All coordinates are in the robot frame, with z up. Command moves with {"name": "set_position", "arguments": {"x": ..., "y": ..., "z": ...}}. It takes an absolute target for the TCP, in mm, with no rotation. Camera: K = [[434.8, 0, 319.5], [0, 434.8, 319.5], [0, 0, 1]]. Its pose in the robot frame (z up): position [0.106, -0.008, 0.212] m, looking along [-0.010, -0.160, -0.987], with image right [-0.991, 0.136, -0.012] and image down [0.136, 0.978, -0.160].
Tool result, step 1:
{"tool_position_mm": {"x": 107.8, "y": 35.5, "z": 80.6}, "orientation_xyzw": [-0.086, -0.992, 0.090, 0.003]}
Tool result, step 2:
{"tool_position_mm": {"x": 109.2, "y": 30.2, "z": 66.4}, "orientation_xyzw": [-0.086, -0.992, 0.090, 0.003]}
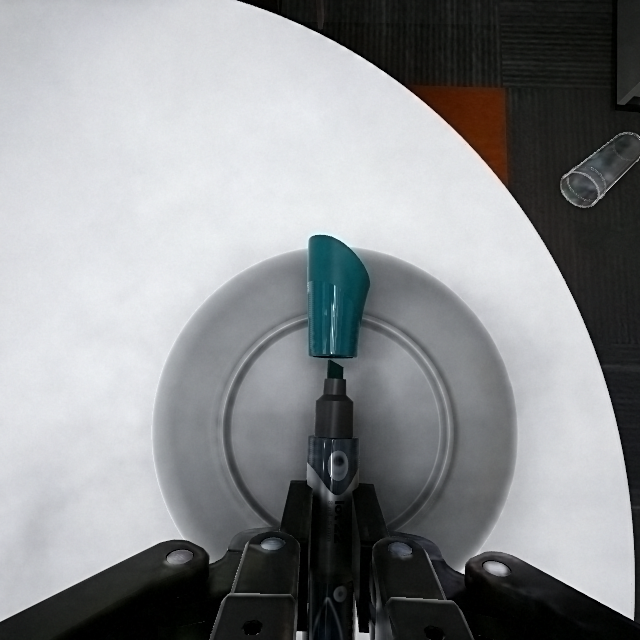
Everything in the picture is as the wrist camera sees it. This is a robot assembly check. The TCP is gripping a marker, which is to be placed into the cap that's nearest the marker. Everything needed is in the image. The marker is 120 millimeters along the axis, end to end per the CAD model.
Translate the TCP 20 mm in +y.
{"name": "set_position", "arguments": {"x": 109.2, "y": 50.2, "z": 66.4}}
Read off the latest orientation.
[-0.086, -0.992, 0.090, 0.003]
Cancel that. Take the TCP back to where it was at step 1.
{"name": "set_position", "arguments": {"x": 107.8, "y": 35.5, "z": 80.6}}
